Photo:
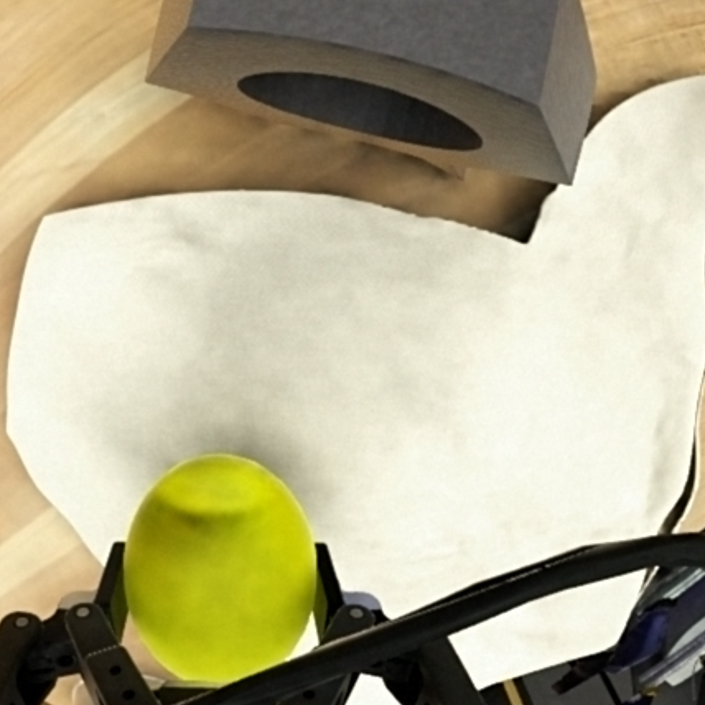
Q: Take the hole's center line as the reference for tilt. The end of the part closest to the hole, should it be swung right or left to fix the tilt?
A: It should be swung right.

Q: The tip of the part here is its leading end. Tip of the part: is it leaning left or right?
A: Left.

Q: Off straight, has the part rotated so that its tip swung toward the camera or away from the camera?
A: Toward the camera

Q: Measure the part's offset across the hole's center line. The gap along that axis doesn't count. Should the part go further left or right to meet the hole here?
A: right

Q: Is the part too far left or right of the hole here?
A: left

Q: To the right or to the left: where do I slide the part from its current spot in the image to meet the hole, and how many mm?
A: To the right, 17 mm

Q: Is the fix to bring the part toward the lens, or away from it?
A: Away from the lens, 7 mm.
